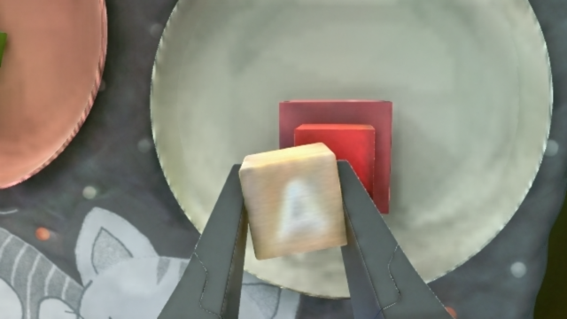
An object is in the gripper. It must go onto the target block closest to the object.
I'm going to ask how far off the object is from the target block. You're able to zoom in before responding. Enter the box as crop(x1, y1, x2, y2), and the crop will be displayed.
crop(130, 70, 370, 310)
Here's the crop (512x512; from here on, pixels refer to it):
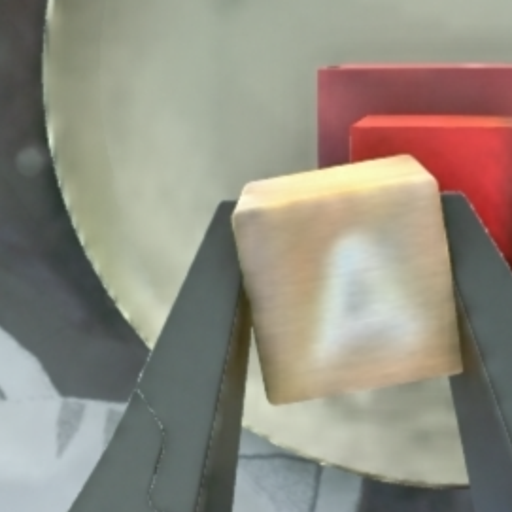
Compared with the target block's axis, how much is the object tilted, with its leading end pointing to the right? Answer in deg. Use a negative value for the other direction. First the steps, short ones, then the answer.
Leading end at [342, 250]
20 mm back along its center line: [347, 279]
If it were straight, that would be at [325, 279]
The difference has a component of 22.1 px to the right
At about 6.6 px/mm, that's 22.1 / 6.6 = 3.3 mm
Its rear end leans asin(3.3 / 20) = 9° that way, so its leading end points to the left
Final answer: -9
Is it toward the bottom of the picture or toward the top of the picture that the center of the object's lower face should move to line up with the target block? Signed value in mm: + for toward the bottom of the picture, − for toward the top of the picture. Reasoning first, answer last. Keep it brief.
Leading end at [342, 250], target block at [433, 210]
Gap along the axis ≈ 7.3 mm
Pushed straight on, it lands at [347, 241]
Its miss has a component of 32.8 px toward the bottom of the picture
Scale that way ≈ 5.51 px/mm
Offset = 32.8 / 5.51 = 6.0 mm
Final answer: -6.0
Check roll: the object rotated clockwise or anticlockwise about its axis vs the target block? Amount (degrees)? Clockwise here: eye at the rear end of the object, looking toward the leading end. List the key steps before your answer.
Across its leading end, its midline runs from [258, 264] to [425, 235]
Matched to the target block, that would run from [257, 251] to [426, 248]
So it's rolled about 9° anticlockwise
Final answer: anticlockwise, 9 degrees
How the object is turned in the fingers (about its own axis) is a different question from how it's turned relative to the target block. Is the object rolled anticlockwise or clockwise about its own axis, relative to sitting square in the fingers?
anticlockwise
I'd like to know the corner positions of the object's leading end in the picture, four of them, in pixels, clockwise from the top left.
[242, 182], [412, 152], [438, 315], [273, 344]
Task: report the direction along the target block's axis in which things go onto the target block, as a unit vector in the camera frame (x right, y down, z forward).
[0.14, -0.16, 0.98]
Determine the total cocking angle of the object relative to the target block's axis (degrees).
10 degrees
